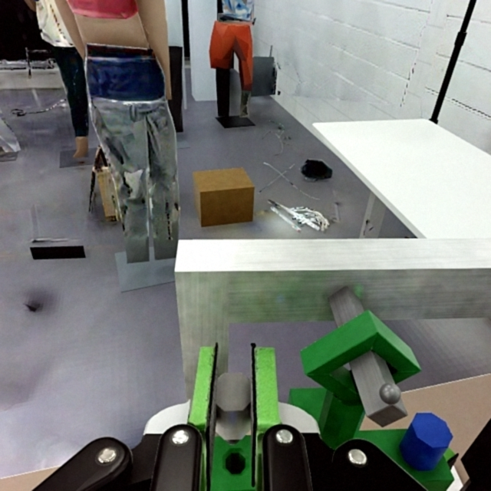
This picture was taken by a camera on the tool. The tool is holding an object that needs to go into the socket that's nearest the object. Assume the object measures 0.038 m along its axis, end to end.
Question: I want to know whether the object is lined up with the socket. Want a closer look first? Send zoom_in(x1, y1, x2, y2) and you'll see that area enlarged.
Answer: zoom_in(160, 371, 280, 491)
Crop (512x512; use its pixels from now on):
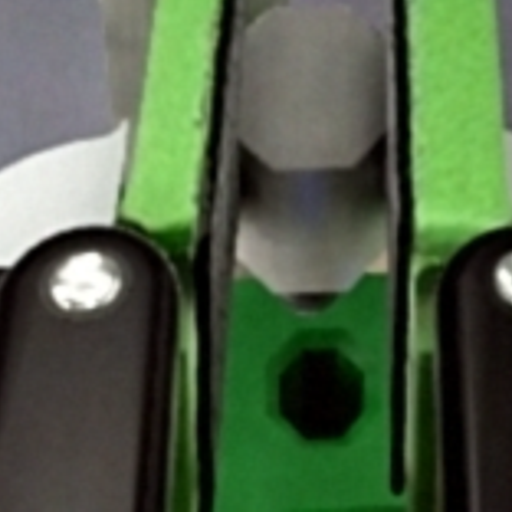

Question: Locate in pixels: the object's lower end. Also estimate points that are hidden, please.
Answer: (308, 297)

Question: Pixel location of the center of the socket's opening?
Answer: (322, 386)

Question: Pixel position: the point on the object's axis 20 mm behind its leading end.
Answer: (309, 192)

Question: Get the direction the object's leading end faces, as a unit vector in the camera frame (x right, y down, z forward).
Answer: [-0.02, 0.79, 0.61]

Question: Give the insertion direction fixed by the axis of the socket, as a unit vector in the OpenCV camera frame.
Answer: [-0.03, 0.81, 0.59]

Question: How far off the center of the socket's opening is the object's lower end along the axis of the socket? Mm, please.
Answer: 15 mm

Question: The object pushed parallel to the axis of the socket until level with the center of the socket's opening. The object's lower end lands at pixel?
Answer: (306, 371)

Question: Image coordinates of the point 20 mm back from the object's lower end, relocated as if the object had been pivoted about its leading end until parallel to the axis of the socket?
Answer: (311, 186)

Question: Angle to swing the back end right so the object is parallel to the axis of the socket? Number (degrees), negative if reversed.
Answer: 1

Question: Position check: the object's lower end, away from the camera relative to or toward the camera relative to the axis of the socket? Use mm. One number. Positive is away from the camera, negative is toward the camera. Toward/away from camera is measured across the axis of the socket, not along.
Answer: 1

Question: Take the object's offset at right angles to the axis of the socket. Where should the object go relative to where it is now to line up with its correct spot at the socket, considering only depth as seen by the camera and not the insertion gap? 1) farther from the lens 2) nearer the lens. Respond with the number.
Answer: 2

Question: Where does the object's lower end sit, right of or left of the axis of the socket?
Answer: left

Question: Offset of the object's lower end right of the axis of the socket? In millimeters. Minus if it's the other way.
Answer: -2

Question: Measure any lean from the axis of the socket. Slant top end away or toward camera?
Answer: away

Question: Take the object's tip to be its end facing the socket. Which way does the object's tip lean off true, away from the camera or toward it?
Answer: Away
